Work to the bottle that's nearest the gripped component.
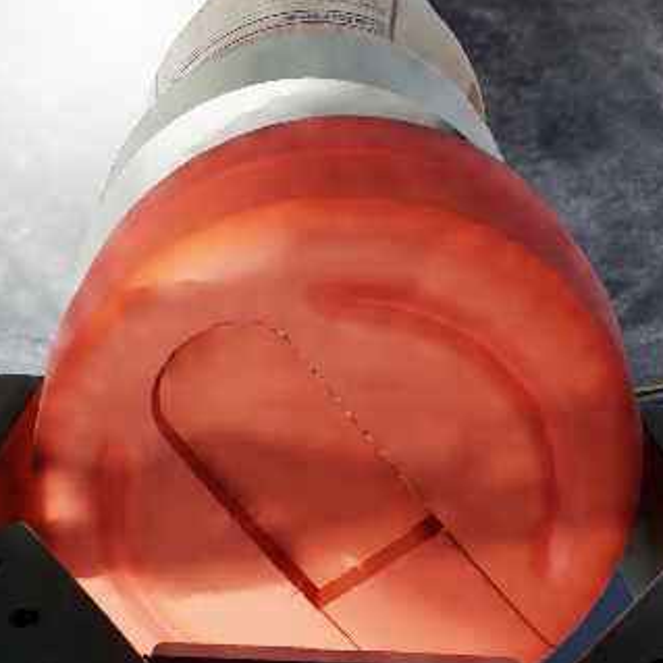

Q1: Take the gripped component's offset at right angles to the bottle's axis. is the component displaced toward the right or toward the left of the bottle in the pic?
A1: toward the right
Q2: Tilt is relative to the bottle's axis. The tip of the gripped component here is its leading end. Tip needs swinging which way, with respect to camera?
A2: Away from the camera.
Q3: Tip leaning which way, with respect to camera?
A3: Toward the camera.
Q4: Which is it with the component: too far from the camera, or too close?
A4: Too far from the camera, 6 mm.
